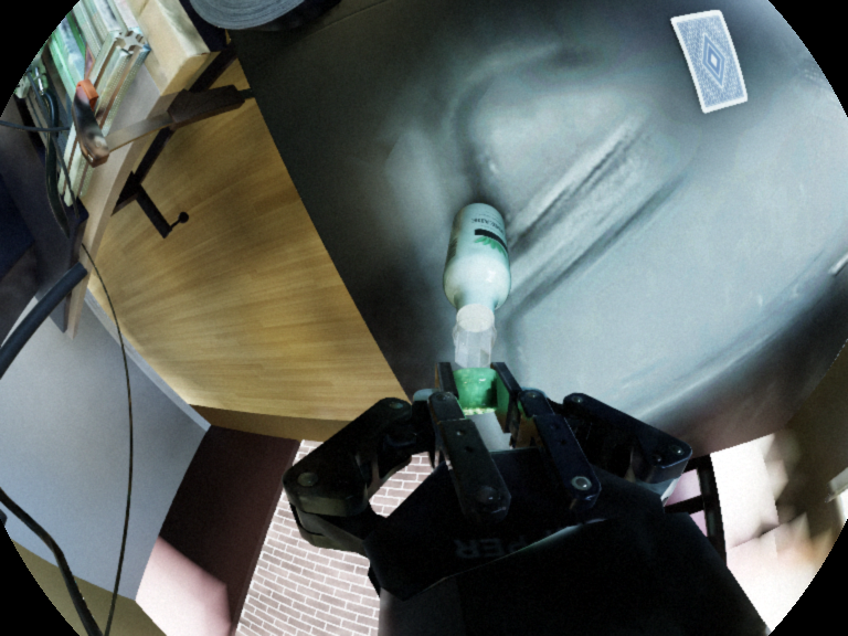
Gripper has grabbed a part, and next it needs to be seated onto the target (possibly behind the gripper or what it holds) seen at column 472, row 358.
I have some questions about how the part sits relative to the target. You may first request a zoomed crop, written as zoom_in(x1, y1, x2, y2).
zoom_in(410, 320, 530, 440)
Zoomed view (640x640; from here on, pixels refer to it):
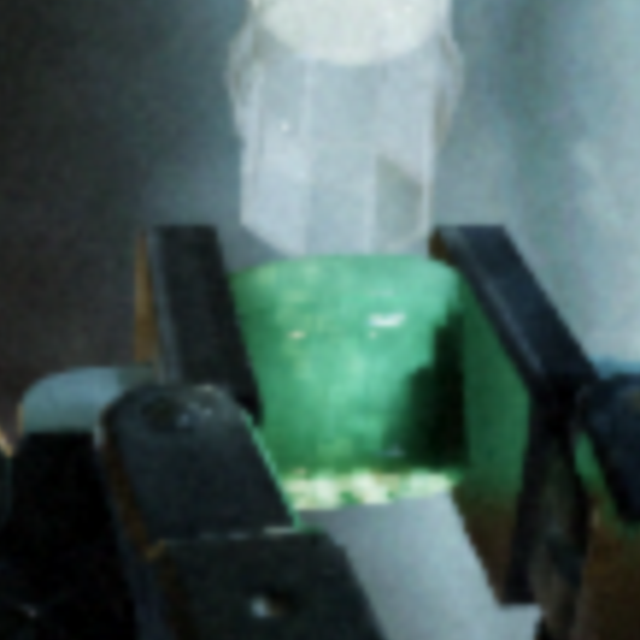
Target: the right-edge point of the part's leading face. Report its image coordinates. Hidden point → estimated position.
(458, 277)
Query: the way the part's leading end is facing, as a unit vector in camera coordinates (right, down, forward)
[-0.02, -0.91, 0.41]
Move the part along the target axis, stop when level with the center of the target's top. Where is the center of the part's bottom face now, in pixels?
(334, 201)
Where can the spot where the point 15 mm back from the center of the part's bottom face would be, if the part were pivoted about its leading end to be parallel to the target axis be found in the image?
(318, 417)
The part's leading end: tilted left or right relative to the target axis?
Left
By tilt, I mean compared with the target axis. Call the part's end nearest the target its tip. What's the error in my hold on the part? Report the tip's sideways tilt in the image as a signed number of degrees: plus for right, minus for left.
-8°
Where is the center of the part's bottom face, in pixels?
(328, 287)
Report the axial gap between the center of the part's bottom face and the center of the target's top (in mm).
11.0 mm
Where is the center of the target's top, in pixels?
(336, 203)
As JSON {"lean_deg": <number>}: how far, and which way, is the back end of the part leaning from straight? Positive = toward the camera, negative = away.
{"lean_deg": -24}
